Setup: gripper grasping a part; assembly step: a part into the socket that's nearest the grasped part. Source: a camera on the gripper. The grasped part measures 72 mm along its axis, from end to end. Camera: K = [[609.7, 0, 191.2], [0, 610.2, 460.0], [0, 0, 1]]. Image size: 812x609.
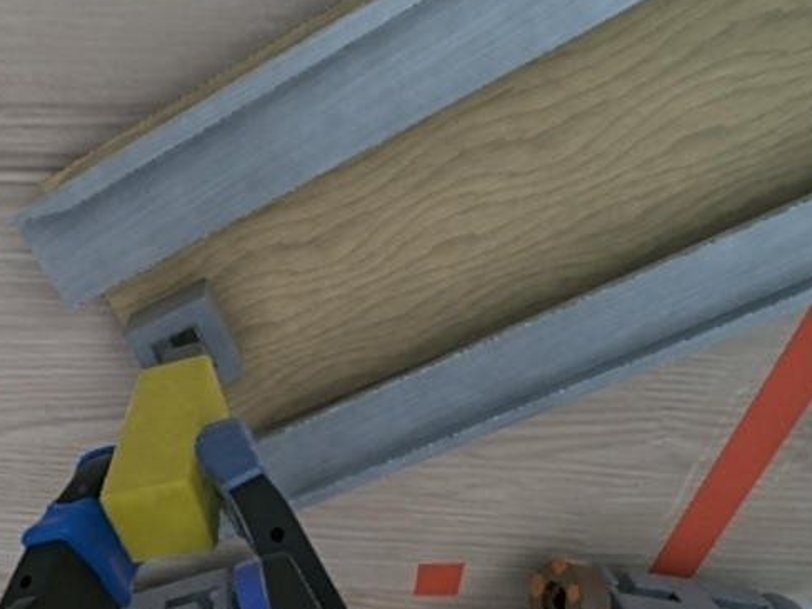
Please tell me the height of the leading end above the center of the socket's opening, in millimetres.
6.5 mm
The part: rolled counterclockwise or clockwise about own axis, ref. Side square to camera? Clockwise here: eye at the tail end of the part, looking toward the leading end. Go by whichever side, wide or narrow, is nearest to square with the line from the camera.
counterclockwise
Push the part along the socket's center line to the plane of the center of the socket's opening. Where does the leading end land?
(191, 350)
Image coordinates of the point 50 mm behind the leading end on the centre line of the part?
(171, 461)
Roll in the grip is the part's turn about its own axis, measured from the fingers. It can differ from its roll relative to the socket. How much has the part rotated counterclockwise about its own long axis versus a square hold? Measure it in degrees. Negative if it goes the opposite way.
-0.9
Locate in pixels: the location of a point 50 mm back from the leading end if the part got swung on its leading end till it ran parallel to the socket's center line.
(179, 453)
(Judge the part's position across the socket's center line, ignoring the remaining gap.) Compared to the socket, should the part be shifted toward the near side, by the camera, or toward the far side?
Toward the far side, 2.0 mm.
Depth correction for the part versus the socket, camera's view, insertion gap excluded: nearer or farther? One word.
farther
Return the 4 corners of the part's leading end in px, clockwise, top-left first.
(167, 348), (202, 339), (213, 371), (179, 379)
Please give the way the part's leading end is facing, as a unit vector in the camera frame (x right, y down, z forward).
[0.09, -0.60, 0.79]
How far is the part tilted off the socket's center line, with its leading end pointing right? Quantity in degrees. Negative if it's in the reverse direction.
1.9
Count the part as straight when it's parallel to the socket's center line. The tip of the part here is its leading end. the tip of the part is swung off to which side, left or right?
right
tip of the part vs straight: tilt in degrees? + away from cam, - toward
-3.1°
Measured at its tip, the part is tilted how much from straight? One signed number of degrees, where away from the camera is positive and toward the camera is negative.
-3.1°
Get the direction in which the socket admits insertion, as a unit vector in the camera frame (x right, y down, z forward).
[0.05, -0.56, 0.82]
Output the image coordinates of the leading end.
(190, 359)
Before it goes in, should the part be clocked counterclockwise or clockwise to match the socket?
counterclockwise
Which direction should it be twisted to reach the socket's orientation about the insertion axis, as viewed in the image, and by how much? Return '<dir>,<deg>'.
counterclockwise,9.9
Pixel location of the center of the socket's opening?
(183, 355)
